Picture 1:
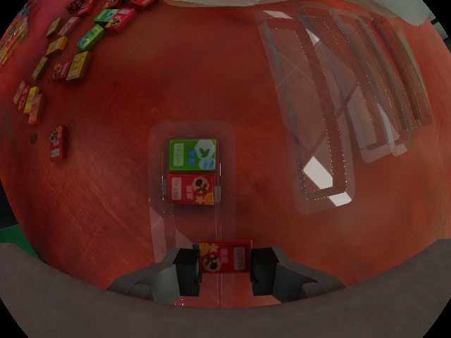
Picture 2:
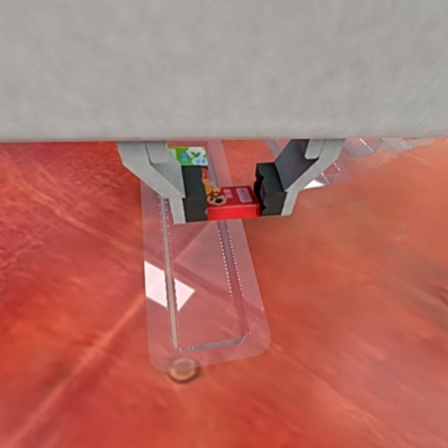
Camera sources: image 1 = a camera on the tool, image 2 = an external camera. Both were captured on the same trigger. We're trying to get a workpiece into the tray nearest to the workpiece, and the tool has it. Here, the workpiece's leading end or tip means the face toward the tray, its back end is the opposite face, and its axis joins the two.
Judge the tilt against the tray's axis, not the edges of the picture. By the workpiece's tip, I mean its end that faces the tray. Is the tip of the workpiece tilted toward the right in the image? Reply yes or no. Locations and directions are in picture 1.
yes
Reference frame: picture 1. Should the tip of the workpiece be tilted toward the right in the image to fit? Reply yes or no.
no
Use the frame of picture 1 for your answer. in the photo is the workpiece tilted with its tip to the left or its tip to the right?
right
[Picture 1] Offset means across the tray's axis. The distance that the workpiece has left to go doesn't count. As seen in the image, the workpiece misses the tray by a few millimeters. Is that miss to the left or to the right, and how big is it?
To the right, 17.3 mm
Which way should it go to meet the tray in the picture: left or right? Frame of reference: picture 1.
Left
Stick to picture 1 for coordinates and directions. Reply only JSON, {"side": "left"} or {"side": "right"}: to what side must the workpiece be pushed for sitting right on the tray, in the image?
{"side": "left"}
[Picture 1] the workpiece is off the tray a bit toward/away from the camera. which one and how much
toward, 3.5 mm
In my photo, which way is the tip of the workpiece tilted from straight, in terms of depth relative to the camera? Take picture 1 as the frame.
Away from the camera
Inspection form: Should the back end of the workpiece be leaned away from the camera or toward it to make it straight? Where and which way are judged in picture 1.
The back end should be leaned 9.6° away from the camera.
